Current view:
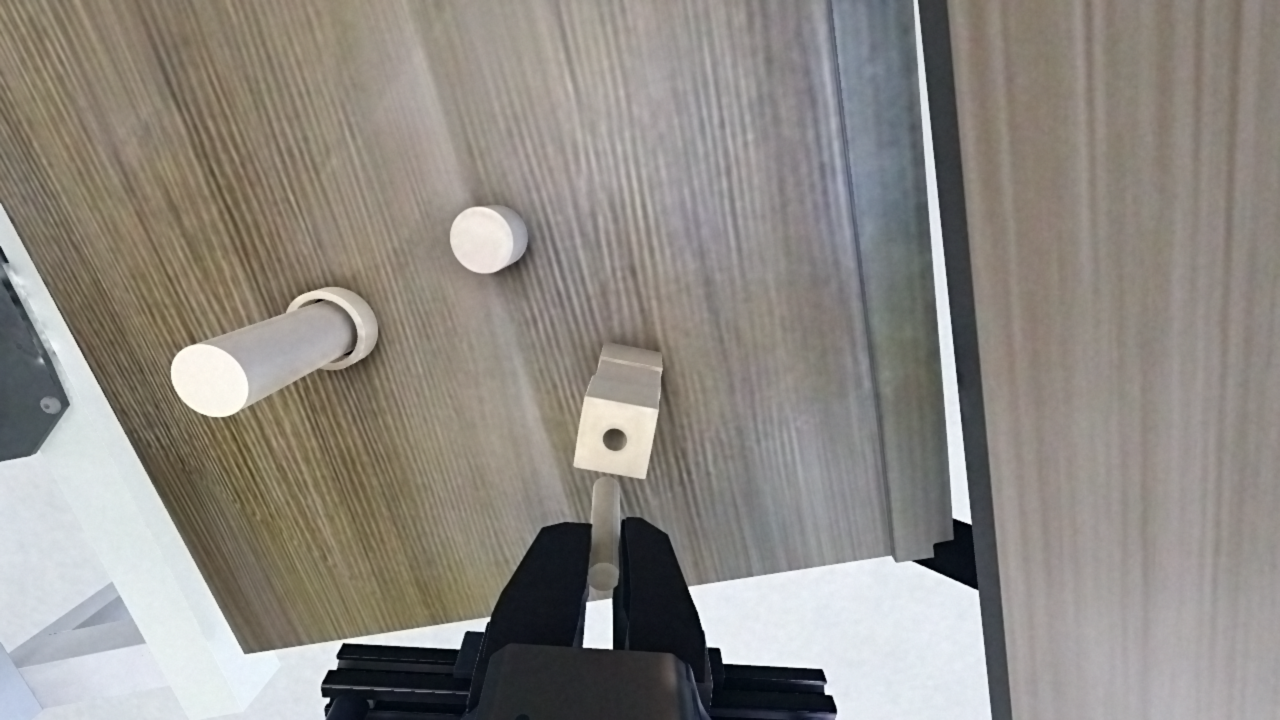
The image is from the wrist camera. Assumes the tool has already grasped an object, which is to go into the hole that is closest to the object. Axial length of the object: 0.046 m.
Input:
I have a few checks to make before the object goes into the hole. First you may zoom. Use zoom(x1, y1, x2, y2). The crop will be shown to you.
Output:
zoom(510, 370, 690, 550)
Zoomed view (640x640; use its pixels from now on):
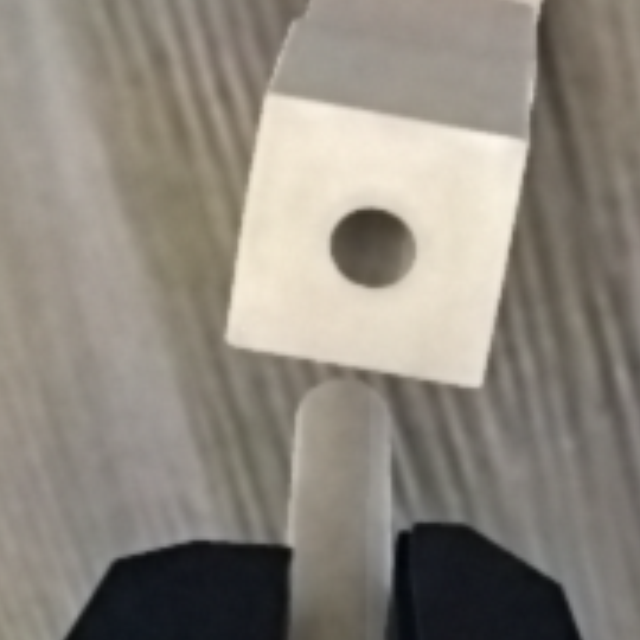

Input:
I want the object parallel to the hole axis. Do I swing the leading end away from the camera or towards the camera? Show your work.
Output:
Leading end at [342, 418]
30 mm back along its center line: [336, 603]
If it were straight, that would be at [310, 611]
The difference has a component of 11.4 px towards the camera
At about 10.93 px/mm, that's 11.4 / 10.93 = 1.0 mm
Its tail end leans asin(1.0 / 30) = 2° that way, so its leading end points away from the camera
Answer: Towards

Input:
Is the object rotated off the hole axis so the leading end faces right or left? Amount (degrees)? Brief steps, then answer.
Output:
Leading end at [342, 418]
30 mm back along its center line: [336, 603]
If it were straight, that would be at [310, 611]
The difference has a component of 24.9 px right
At about 12.69 px/mm, that's 24.9 / 12.69 = 2.0 mm
Its tail end leans asin(2.0 / 30) = 4° that way, so its leading end points left
Answer: Left, 4 deg

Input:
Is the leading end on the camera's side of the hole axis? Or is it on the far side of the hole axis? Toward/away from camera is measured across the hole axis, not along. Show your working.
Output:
Leading end at [342, 418], hole at [372, 248]
Gap along the axis ≈ 32.9 mm
Pushed straight in, it lands at [368, 265]
Its miss has a component of 17.1 px away from the camera
Scale that way ≈ 8.39 px/mm
Offset = 17.1 / 8.39 = 2.0 mm
Answer: Far side

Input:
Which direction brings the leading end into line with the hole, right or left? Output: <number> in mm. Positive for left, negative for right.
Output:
-0.2

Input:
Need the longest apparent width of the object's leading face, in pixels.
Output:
93 px

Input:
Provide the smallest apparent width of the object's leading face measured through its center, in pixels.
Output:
83 px

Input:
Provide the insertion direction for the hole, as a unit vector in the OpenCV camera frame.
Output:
[0.03, -0.29, 0.96]

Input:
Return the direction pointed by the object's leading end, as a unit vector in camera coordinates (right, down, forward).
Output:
[-0.04, -0.27, 0.96]

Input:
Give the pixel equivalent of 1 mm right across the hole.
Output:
9.2
